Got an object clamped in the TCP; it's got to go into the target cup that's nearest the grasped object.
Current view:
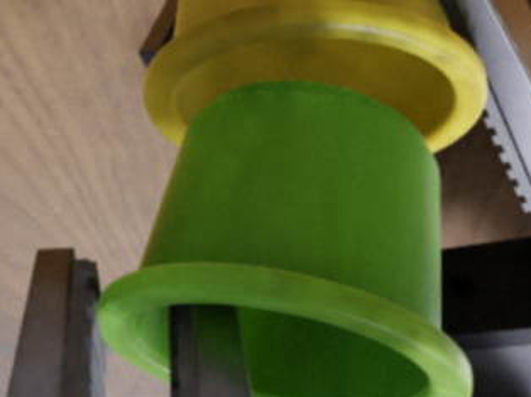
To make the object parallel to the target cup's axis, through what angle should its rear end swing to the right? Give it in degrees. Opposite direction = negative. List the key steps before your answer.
Leading end at x=311, y=146
30 mm back along its center line: x=280, y=335
If it were straight, that would be at x=320, y=345
The difference has a component of 39.0 px to the left
At about 7.31 px/mm, that's 39.0 / 7.31 = 5.3 mm
Its rear end leans asin(5.3 / 30) = 10° that way, so its leading end points to the right
Answer: 10
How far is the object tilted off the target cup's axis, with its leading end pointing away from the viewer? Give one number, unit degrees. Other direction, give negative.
6
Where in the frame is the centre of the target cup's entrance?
x=312, y=111
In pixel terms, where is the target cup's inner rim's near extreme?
x=308, y=38
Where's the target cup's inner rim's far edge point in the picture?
x=314, y=167
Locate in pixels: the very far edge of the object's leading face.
x=312, y=199
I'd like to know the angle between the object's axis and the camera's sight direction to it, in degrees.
60 deg
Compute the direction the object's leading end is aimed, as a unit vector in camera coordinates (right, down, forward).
[0.20, -0.77, 0.61]
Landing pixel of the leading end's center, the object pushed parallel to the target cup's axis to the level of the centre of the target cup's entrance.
x=310, y=111
